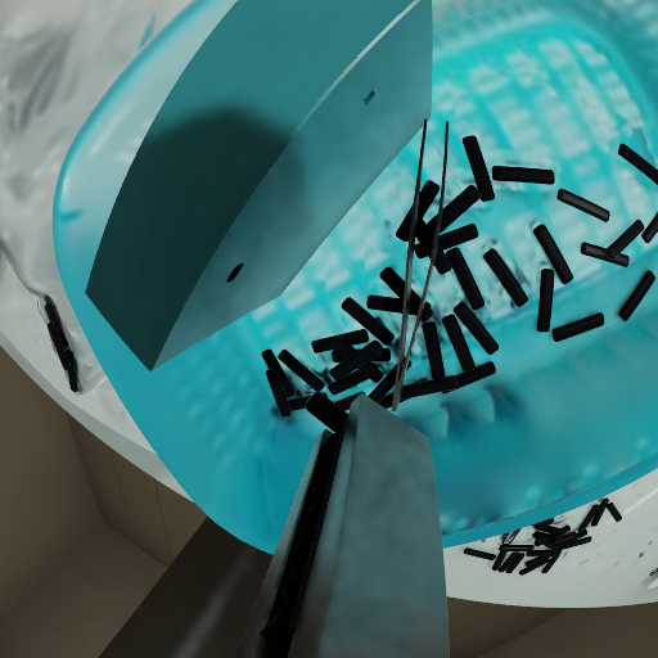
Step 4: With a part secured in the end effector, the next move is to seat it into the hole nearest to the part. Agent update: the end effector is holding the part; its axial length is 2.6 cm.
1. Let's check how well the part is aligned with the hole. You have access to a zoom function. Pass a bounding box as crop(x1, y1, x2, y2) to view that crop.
crop(90, 190, 370, 470)
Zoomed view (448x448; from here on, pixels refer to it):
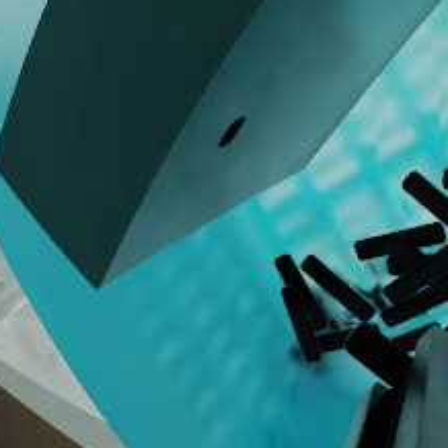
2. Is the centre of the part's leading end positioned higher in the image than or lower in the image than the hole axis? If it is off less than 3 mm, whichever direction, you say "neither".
lower
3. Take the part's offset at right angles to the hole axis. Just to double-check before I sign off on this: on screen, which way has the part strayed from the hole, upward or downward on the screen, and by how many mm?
Downward, 9 mm
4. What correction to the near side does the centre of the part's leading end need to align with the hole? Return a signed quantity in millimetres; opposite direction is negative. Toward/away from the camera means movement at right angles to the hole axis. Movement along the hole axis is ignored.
-4
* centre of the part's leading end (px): (351, 331)
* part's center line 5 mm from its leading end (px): (379, 354)
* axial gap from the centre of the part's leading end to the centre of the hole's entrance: 33 mm
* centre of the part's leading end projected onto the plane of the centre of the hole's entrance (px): (181, 172)
